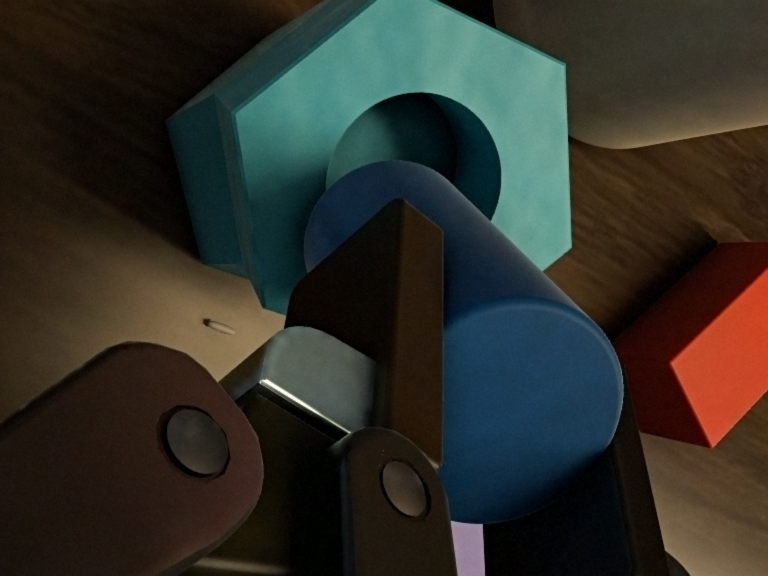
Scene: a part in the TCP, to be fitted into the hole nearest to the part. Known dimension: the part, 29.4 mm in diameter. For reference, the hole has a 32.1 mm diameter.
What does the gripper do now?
Swing the part's back end 3 degrees right and 4 degrees up in the image, pivoting on its leading end. Move the part 6.0 mm right and 8.8 mm up in the image. Then guide it straight in.
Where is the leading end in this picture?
[387, 242]
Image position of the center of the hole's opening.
[415, 186]
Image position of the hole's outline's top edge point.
[416, 92]
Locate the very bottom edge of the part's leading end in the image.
[386, 319]
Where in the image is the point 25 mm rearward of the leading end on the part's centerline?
[425, 299]
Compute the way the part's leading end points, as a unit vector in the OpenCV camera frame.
[-0.22, -0.38, 0.90]
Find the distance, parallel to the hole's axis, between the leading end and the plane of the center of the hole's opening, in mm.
3.5 mm
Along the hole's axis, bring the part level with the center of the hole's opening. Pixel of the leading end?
[382, 237]
